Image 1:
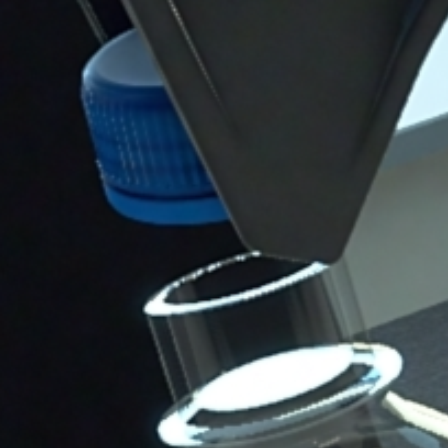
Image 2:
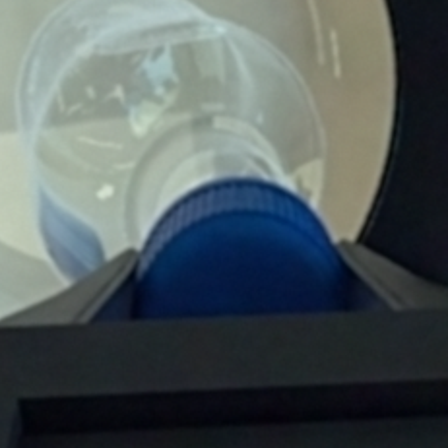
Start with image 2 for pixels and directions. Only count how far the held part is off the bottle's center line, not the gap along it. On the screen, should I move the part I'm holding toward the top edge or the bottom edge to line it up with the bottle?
top
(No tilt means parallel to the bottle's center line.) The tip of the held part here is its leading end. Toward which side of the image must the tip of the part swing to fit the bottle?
Left
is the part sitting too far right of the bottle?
no
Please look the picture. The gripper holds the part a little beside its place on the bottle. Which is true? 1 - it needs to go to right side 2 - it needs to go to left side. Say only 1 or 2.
1
